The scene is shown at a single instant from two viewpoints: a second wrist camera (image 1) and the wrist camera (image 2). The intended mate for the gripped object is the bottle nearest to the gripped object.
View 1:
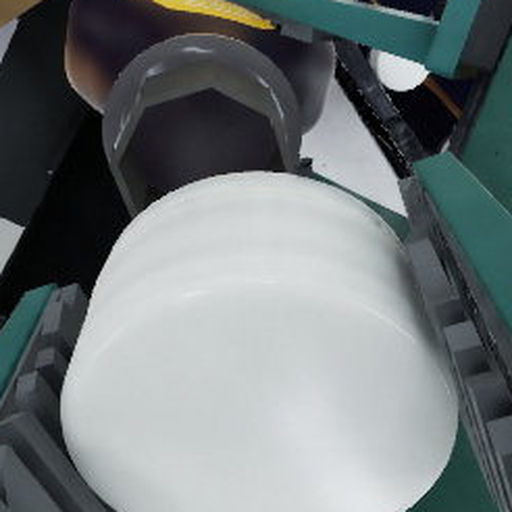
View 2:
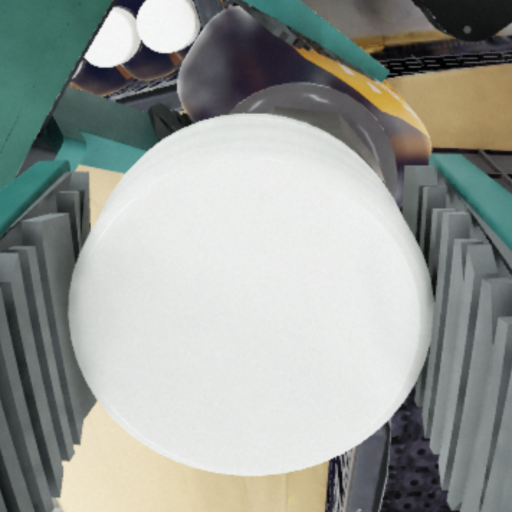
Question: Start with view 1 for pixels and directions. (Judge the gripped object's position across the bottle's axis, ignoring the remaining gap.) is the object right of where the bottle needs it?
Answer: yes

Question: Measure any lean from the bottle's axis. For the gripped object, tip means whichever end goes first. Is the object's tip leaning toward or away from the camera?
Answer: It's leaning toward the camera.

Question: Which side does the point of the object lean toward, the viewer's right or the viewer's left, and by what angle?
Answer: The viewer's right, 6°

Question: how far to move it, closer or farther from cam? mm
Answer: closer, 3.4 mm
